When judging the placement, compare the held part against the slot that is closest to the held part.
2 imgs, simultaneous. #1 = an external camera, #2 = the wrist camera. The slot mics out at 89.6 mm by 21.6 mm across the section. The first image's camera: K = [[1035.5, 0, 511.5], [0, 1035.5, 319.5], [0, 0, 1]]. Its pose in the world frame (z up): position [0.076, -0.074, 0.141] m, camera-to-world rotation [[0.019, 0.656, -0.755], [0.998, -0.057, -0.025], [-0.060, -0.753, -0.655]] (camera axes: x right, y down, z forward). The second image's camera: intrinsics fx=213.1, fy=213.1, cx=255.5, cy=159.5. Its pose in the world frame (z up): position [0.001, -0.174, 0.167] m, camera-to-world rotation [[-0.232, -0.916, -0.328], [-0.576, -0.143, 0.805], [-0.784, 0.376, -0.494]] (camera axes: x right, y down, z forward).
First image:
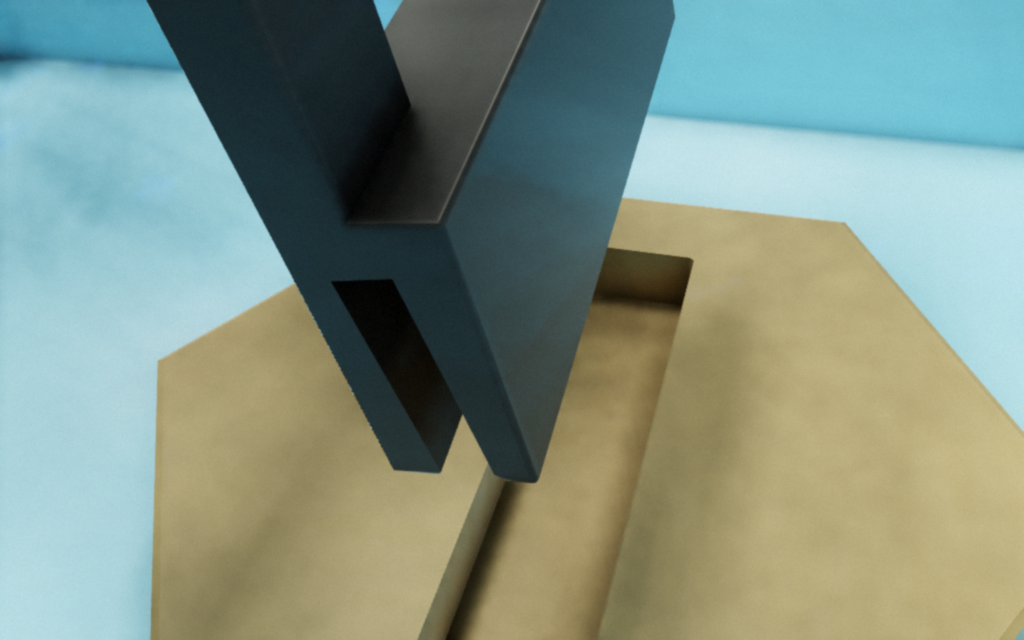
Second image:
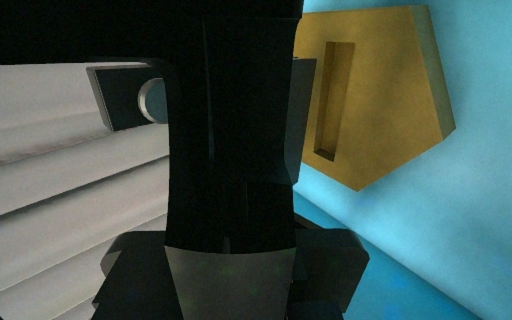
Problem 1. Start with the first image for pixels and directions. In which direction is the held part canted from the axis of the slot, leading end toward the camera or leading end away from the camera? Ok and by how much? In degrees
4 degrees away
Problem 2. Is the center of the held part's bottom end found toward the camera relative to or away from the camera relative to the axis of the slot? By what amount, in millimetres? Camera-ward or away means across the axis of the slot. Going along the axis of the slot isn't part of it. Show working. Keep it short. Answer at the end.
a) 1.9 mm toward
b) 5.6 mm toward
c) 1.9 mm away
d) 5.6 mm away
The first image: leading end at (560, 204), slot at (575, 429)
The second image: leading end at (296, 126), slot at (330, 108)
Let g be the gap along the axis, d the offset away from the first image's camera, and s the offset to the right in the first image
s ≈ -1.1 mm
In the first image it looks 28.2 mm out along the axis: 0.68 g + 0.73 d = 28.2
In the second image it looks 2.2 mm across the axis (down is positive): 0.95 d - 0.32 s = 2.2
Solving: g = 39.4 mm, d = 1.9 mm
Answer: c
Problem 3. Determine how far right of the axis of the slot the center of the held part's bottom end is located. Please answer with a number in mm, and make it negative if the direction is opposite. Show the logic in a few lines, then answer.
Leading end at (560, 204), slot at (575, 429)
Gap along the axis ≈ 39.3 mm
Pushed straight in, it lands at (567, 420)
Its miss has a component of 7.3 px left
Scale that way ≈ 6.69 px/mm
Offset = 7.3 / 6.69 = 1.1 mm
Answer: -1.1
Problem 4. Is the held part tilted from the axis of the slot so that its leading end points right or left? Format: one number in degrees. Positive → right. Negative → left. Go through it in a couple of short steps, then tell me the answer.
Leading end at (560, 204)
20 mm back along its center line: (524, 68)
If it were straight, that would be at (554, 57)
The difference has a component of 30.4 px left
At about 8.89 px/mm, that's 30.4 / 8.89 = 3.4 mm
Its tail end leans asin(3.4 / 20) = 10° that way, so its leading end points right
Answer: 10
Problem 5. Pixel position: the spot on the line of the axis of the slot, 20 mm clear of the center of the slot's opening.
(572, 329)
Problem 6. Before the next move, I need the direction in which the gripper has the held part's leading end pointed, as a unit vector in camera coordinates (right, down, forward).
[0.23, 0.69, 0.69]
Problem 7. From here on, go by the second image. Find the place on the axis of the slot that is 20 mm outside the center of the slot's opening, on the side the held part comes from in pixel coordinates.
(313, 115)
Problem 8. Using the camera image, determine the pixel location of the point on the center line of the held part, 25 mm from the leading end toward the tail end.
(272, 136)
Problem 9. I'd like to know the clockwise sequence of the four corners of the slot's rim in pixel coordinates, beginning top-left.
(326, 41), (355, 42), (333, 162), (313, 152)
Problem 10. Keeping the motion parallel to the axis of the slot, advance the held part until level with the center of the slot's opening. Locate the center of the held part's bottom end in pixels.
(331, 111)
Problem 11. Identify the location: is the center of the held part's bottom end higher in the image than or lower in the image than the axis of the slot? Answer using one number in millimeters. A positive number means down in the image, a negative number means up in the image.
2.2
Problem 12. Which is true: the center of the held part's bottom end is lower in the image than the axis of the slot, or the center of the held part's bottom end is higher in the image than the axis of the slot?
Lower
